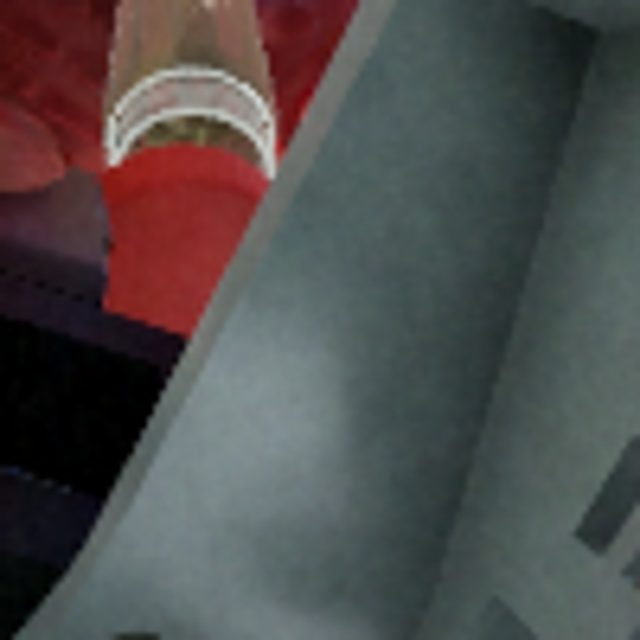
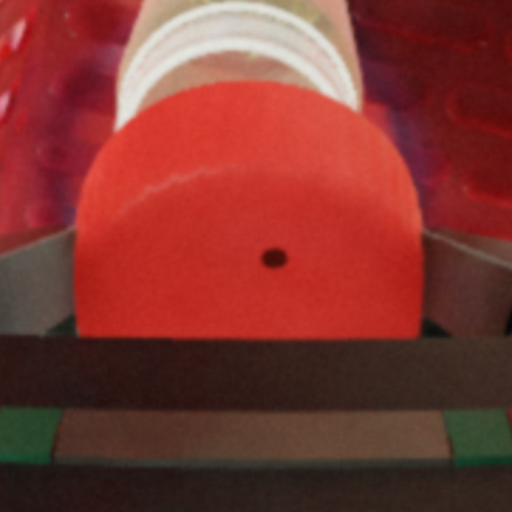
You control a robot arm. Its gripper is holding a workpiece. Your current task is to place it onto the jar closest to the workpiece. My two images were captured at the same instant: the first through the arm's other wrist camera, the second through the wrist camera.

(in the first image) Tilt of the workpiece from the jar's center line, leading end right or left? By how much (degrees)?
Left, 4 degrees

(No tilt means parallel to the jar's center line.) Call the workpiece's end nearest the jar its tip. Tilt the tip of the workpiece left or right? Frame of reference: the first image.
Right

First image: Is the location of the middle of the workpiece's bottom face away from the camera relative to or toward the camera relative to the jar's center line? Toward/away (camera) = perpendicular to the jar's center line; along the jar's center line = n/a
Toward

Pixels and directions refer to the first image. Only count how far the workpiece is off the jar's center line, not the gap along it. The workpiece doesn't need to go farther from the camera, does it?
Yes, it does.

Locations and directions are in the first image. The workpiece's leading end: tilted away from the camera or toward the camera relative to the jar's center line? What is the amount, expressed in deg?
Away, 11 degrees

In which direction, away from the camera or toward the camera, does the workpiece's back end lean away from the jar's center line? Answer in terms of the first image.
Toward
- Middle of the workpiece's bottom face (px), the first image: [181, 256]
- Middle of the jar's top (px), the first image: [192, 182]
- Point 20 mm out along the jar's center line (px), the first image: [194, 238]
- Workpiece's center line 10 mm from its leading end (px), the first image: [185, 281]
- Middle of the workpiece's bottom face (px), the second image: [248, 226]
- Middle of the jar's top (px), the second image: [234, 153]
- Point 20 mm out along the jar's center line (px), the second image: [230, 208]
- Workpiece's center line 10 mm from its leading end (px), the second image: [248, 275]
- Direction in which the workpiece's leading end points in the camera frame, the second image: [0.04, -0.46, 0.89]
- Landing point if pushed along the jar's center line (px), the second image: [252, 151]
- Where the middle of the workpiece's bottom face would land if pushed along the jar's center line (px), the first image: [180, 180]

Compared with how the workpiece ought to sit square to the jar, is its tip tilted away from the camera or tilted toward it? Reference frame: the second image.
Toward it

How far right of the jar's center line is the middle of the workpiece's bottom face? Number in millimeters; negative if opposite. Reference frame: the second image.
2.5
